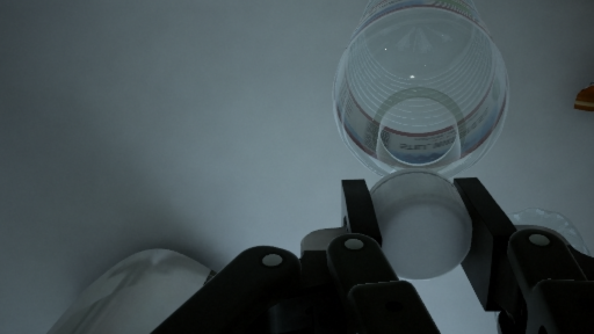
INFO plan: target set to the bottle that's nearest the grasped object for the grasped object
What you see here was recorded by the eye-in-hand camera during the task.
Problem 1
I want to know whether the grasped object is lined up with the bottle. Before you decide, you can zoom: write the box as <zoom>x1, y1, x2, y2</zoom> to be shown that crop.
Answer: <zoom>340, 10, 590, 260</zoom>
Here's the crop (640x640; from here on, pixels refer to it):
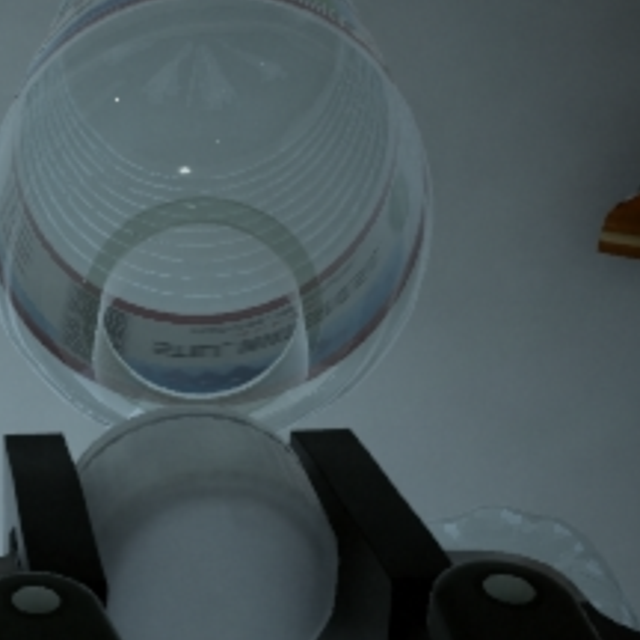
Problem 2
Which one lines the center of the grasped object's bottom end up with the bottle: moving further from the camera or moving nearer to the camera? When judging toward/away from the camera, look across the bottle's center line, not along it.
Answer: Nearer
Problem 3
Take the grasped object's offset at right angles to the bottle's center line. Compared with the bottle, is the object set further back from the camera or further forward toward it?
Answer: Further back
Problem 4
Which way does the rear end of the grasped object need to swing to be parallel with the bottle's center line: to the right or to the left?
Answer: Left
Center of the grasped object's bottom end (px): (183, 518)
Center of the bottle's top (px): (199, 316)
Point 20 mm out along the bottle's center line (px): (199, 383)
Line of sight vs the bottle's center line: 22°
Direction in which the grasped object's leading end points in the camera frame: [0.01, -0.42, 0.91]
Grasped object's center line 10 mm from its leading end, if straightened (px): (182, 565)
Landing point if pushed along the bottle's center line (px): (185, 420)
